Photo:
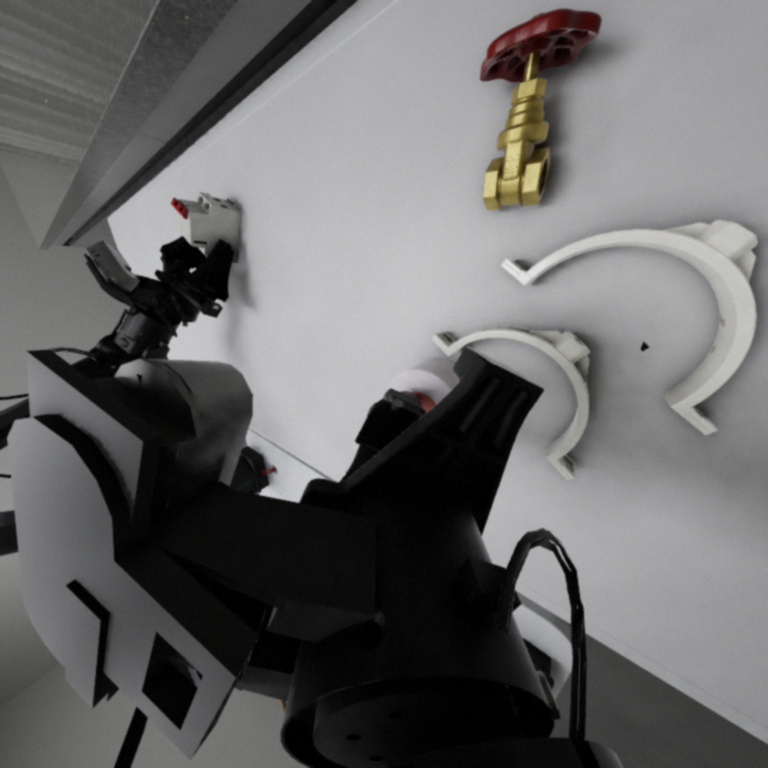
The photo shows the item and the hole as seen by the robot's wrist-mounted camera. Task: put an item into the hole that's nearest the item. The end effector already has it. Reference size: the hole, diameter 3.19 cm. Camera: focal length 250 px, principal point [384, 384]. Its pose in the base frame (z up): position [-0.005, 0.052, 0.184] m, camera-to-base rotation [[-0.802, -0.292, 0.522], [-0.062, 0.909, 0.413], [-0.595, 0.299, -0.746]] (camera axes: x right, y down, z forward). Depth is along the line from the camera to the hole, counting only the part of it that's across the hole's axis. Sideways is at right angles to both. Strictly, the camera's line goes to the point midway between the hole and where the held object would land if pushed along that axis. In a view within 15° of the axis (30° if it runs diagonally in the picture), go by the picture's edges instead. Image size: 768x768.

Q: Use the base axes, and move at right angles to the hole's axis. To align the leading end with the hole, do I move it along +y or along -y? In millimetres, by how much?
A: +y, 6 mm

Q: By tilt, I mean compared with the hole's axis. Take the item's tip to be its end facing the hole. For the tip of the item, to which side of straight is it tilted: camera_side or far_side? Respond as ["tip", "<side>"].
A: ["tip", "far_side"]

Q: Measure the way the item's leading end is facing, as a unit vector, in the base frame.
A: [0.18, 0.22, -0.96]

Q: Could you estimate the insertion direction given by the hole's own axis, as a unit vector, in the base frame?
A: [0.00, 0.00, -1.00]

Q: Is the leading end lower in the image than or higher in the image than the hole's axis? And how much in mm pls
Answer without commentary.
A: Higher, 10 mm

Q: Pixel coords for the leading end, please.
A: [406, 406]

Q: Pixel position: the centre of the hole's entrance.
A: [419, 411]

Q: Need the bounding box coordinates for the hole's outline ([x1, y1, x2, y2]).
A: [403, 394, 436, 428]

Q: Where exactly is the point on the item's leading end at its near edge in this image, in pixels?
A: [418, 397]

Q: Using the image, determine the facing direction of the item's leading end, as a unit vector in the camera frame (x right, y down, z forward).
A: [0.41, -0.14, 0.90]

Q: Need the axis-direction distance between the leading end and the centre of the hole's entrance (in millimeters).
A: 11 mm

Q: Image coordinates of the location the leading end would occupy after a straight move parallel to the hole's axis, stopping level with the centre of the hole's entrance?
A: [412, 402]

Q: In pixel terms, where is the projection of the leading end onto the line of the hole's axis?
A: [413, 416]
